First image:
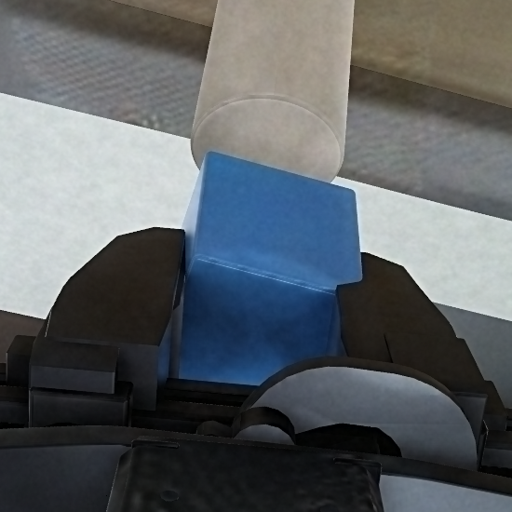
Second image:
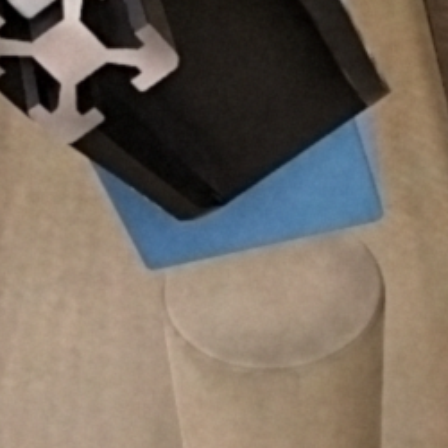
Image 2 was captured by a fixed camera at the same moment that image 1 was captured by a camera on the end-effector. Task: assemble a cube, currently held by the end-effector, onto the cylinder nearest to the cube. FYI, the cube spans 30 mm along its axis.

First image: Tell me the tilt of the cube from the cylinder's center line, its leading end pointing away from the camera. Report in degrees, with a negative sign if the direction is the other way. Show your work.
Leading end at (258, 231)
20 mm back along its center line: (254, 303)
If it were straight, that would be at (246, 322)
The difference has a component of 16.6 px closer to the camera
At about 3.53 px/mm, that's 16.6 / 3.53 = 4.7 mm
Its tail end leans asin(4.7 / 20) = 14° that way, so its leading end points farther from the camera
Answer: 14
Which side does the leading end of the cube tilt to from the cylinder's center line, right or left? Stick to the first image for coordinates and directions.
left
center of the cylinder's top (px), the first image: (265, 154)
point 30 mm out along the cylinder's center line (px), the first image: (249, 277)
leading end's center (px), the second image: (263, 169)
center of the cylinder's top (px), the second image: (272, 284)
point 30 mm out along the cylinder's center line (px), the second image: (260, 103)
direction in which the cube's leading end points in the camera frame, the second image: [0.25, 0.65, 0.72]
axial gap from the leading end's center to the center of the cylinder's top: 19.6 mm
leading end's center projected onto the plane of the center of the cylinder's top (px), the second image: (271, 282)
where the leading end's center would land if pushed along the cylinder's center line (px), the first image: (268, 154)
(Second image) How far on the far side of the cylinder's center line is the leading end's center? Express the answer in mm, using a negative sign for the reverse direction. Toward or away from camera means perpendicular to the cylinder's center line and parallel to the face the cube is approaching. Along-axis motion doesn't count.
0.5
